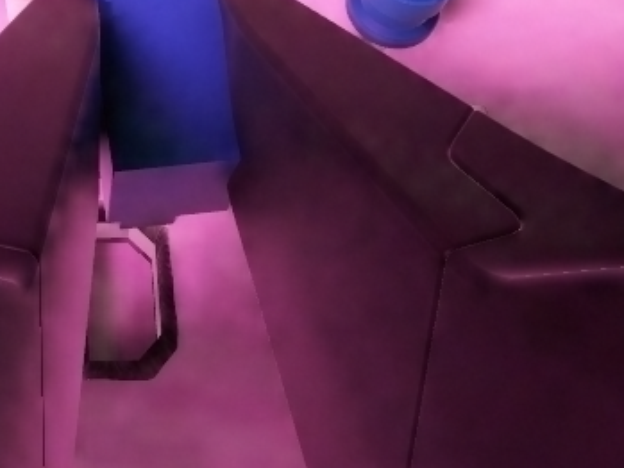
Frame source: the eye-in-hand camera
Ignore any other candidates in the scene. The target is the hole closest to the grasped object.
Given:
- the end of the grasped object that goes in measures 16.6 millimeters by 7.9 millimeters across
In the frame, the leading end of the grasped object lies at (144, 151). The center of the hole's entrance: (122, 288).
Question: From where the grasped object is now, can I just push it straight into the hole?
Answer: Not yet. Roll the grasped object 5° clockwise, as seen from its upper end. Move the grasped object 2 mm left and 7 mm down in the image. Then slide it straight in.
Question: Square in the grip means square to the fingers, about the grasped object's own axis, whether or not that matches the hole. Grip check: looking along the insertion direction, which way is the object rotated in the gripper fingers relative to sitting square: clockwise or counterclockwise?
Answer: Counterclockwise
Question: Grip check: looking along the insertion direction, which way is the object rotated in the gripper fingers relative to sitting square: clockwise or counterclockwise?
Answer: Counterclockwise
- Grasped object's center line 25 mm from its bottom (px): (161, 59)
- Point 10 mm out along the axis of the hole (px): (124, 270)
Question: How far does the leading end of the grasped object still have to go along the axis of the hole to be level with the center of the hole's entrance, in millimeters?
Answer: Can't tell exactly from nearly end-on: probably 26 to 42 mm. A side view would help.
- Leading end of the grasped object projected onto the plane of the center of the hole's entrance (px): (132, 233)
